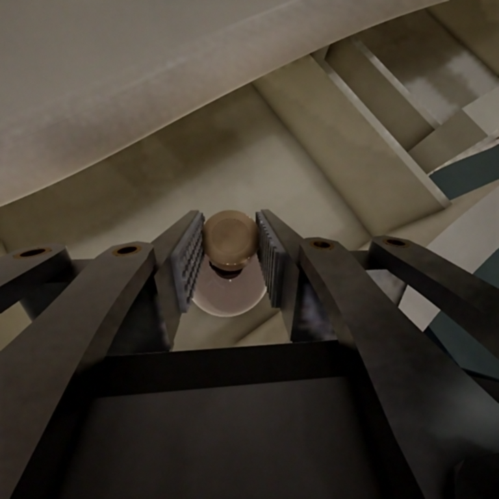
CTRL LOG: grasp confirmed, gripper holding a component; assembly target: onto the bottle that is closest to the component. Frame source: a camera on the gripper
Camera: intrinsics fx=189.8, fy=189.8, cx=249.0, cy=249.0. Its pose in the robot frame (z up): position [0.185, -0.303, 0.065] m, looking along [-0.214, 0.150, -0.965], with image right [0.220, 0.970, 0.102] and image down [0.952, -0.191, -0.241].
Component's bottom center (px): [231, 245]
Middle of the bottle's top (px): [228, 255]
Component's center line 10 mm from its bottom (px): [230, 239]
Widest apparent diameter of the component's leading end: 52 px
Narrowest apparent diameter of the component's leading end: 49 px
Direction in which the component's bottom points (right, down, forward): [-0.07, 0.31, 0.95]
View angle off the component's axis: 19 deg

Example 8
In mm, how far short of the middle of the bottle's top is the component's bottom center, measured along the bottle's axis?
Can't tell exactly from nearly end-on: roughly 0 to 11 mm. A look from the side would help.
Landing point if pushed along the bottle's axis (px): [231, 247]
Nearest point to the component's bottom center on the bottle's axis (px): [228, 254]
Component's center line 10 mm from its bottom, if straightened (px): [231, 240]

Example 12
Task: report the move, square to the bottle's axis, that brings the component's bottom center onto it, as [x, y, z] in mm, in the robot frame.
[4.5, -2.6, 0.0]

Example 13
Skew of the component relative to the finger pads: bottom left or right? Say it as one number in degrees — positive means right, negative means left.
0

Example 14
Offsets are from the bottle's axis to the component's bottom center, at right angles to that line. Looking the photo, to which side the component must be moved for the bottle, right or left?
Left

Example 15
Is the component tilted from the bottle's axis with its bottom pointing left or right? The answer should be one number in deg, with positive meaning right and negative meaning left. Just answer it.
2

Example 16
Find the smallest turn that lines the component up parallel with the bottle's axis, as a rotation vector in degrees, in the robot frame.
[-1, 4, 0]

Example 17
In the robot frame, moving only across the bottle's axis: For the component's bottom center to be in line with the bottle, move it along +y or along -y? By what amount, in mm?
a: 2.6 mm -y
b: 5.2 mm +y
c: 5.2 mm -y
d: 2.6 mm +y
a

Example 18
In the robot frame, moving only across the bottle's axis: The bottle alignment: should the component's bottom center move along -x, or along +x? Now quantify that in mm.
4.5 mm +x

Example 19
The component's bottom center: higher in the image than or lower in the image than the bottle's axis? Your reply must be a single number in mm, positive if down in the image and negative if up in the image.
-4.9

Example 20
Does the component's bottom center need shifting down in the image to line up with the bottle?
Yes

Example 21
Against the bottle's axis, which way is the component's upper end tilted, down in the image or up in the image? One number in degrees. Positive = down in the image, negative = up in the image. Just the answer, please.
-4
